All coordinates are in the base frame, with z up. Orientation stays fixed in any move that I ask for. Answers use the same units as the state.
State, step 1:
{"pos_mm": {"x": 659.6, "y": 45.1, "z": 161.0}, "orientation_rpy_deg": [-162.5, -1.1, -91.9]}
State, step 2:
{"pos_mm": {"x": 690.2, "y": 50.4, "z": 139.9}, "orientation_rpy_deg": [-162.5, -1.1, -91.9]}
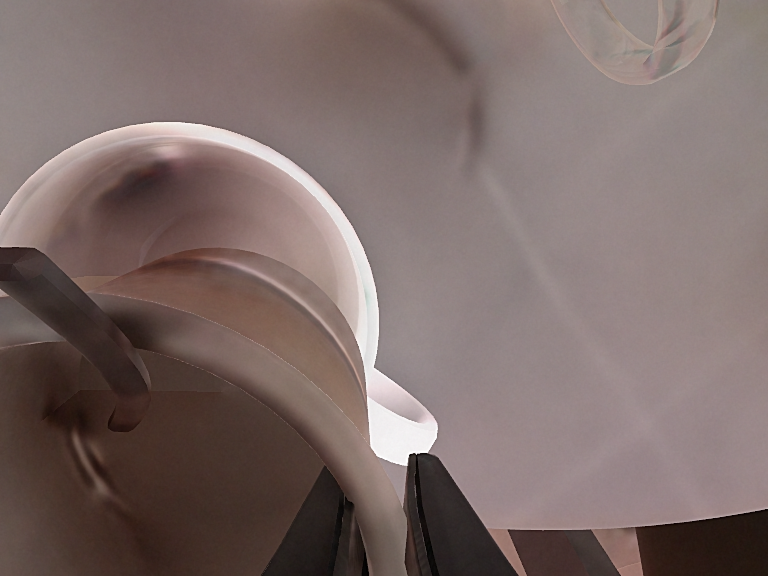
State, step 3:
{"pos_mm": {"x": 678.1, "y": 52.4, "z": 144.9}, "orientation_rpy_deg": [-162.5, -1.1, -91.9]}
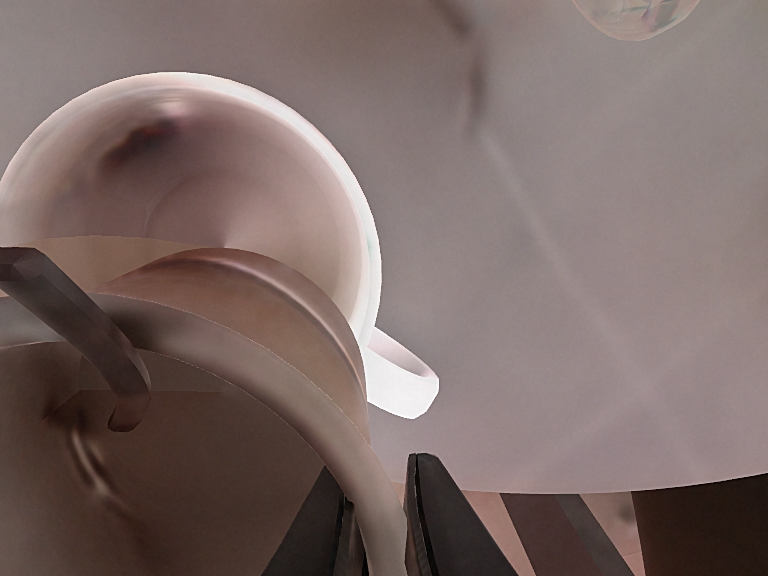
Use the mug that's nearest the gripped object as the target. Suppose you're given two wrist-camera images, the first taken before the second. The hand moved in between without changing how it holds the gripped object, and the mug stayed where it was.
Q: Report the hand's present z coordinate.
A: 144.9 mm
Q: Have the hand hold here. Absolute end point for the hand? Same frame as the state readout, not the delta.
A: {"x": 678.1, "y": 52.4, "z": 144.9}
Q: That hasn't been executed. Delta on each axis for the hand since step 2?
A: {"x": -12.1, "y": 2.0, "z": 5.0}
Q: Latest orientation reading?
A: [-162.5, -1.1, -91.9]
